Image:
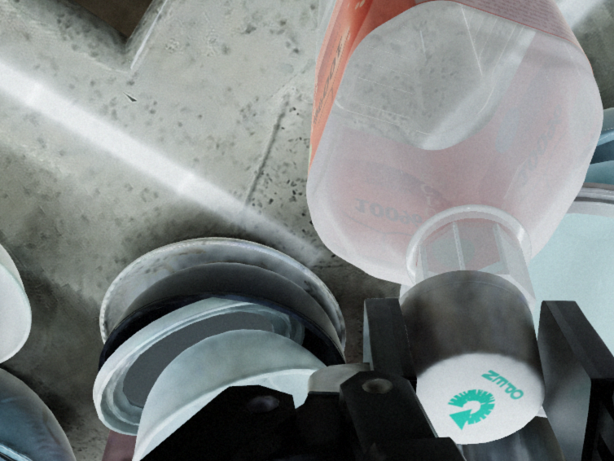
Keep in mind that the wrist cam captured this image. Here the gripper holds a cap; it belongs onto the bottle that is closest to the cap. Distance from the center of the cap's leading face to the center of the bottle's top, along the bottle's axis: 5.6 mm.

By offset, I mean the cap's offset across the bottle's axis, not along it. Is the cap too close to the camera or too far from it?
Too close
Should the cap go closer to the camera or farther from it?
Farther
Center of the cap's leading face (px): [458, 324]
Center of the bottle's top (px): [477, 316]
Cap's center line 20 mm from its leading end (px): [469, 389]
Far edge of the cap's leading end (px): [467, 371]
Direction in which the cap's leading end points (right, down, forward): [0.00, -0.64, 0.77]
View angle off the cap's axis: 44.3°
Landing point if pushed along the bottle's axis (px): [456, 307]
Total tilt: 0.1°
